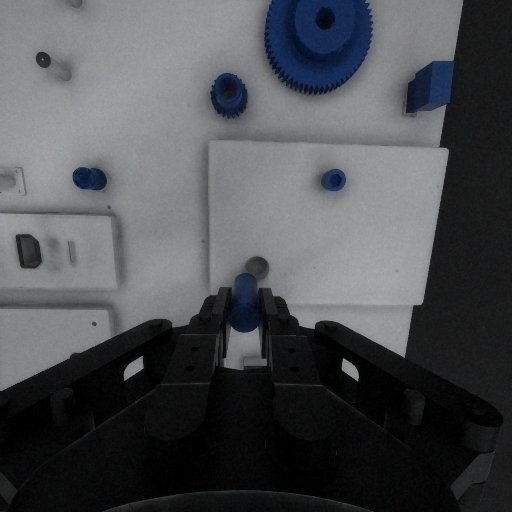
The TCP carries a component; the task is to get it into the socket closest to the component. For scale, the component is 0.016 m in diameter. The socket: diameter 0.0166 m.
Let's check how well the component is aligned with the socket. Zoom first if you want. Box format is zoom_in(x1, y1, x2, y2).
zoom_in(210, 240, 320, 350)
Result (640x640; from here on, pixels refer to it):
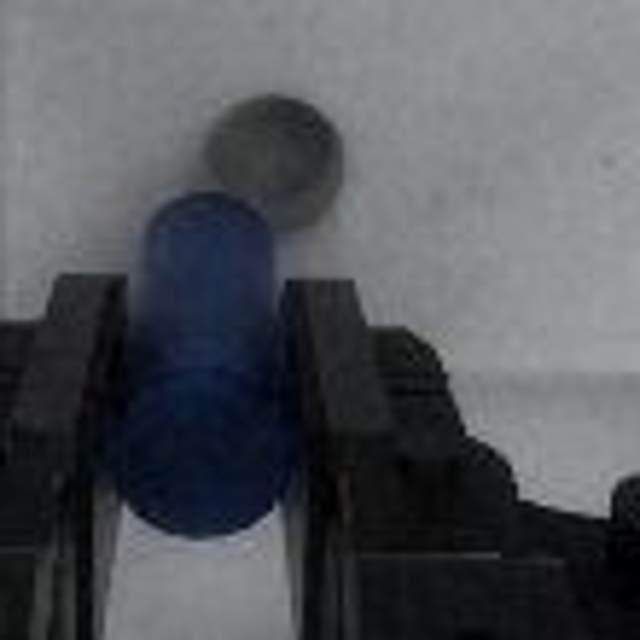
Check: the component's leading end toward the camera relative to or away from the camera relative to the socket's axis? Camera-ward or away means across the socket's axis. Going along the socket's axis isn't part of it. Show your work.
Leading end at (207, 256), socket at (272, 166)
Gap along the axis ≈ 3.1 mm
Pushed straight in, it lands at (207, 248)
Its miss has a component of 76.4 px away from the camera
Scale that way ≈ 8.26 px/mm
Offset = 76.4 / 8.26 = 9.2 mm
=> Away
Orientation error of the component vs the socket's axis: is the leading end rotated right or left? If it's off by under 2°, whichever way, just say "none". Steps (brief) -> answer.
Leading end at (207, 256)
50 mm back along its center line: (202, 455)
If it were straight, that would be at (207, 446)
The difference has a component of 5.9 px left
At about 11.83 px/mm, that's 5.9 / 11.83 = 0.5 mm
Its tail end leans asin(0.5 / 50) = 1° that way, so its leading end points right
=> none
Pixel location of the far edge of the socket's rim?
(277, 236)
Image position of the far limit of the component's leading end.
(212, 321)
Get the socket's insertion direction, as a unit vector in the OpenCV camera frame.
[-0.04, -0.22, 0.97]
